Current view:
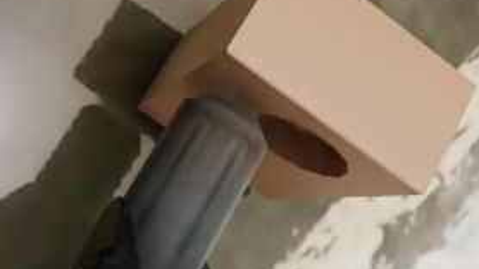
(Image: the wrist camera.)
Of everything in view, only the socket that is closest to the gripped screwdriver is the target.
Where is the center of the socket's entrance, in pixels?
(295, 145)

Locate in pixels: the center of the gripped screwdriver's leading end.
(231, 113)

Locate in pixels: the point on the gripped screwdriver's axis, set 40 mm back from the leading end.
(157, 236)

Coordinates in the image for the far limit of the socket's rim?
(283, 159)

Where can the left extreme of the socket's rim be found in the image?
(245, 117)

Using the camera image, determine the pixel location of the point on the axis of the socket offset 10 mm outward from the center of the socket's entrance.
(278, 175)

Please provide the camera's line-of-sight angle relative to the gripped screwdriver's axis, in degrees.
71°

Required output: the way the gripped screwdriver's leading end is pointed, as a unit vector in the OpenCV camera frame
[0.52, -0.81, 0.26]

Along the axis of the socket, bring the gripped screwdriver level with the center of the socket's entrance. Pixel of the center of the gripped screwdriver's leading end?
(235, 106)

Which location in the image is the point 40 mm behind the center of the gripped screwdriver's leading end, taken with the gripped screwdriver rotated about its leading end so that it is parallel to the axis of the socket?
(157, 236)

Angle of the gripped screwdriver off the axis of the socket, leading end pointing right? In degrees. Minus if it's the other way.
0

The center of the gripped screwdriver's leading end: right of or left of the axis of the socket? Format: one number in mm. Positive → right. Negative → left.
-19.9

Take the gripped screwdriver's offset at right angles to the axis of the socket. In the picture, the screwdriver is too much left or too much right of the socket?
Too much left

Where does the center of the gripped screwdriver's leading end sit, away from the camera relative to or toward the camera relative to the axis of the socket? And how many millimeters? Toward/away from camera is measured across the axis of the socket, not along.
Toward, 4.0 mm

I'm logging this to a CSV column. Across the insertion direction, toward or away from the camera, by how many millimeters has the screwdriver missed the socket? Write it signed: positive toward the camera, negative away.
4.0

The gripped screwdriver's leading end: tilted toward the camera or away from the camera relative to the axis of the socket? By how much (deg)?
0°
